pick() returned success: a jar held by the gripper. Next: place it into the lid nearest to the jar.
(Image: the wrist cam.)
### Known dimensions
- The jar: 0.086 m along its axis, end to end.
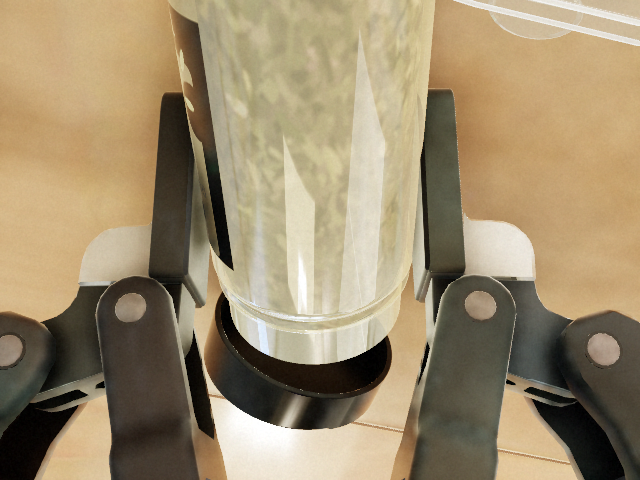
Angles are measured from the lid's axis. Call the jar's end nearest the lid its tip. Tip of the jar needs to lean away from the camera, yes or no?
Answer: No

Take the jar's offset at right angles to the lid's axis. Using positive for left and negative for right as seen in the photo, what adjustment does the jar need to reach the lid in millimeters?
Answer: -0.6 mm

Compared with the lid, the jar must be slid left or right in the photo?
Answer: Right

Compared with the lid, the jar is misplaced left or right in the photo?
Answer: Left

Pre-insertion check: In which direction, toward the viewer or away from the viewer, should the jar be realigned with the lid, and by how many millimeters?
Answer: Away from the viewer, 6.7 mm

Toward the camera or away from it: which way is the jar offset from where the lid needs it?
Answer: Toward

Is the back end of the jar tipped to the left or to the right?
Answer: left

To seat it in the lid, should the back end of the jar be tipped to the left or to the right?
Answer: right
